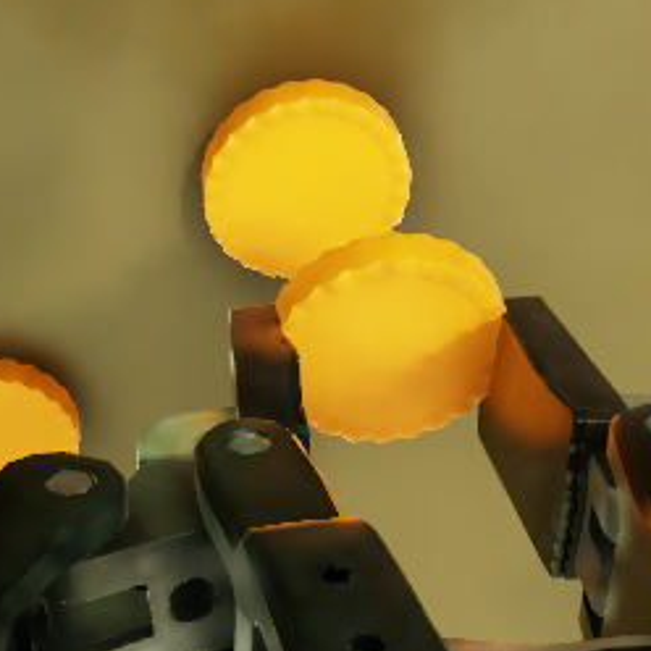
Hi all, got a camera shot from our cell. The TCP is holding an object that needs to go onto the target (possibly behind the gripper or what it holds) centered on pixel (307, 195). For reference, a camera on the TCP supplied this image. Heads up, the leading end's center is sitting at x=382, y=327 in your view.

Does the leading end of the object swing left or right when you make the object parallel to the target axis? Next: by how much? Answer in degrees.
left, 1.8 deg
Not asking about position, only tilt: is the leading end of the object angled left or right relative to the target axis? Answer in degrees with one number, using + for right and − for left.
1.8
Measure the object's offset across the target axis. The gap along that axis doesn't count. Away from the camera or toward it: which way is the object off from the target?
away
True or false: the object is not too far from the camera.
False
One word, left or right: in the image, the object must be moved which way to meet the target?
left
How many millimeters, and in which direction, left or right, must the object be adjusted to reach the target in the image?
6.0 mm, left
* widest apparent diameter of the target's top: 210 px
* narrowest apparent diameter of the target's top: 176 px
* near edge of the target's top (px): x=283, y=104
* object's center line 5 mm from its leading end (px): x=388, y=350
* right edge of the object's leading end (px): x=501, y=299
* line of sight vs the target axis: 33.0 deg
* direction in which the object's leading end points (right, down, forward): [0.00, -0.71, 0.70]
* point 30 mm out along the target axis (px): x=333, y=313
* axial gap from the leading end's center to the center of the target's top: 31.1 mm
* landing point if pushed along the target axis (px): x=349, y=203
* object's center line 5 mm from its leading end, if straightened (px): x=389, y=350
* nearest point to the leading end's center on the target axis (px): x=334, y=318
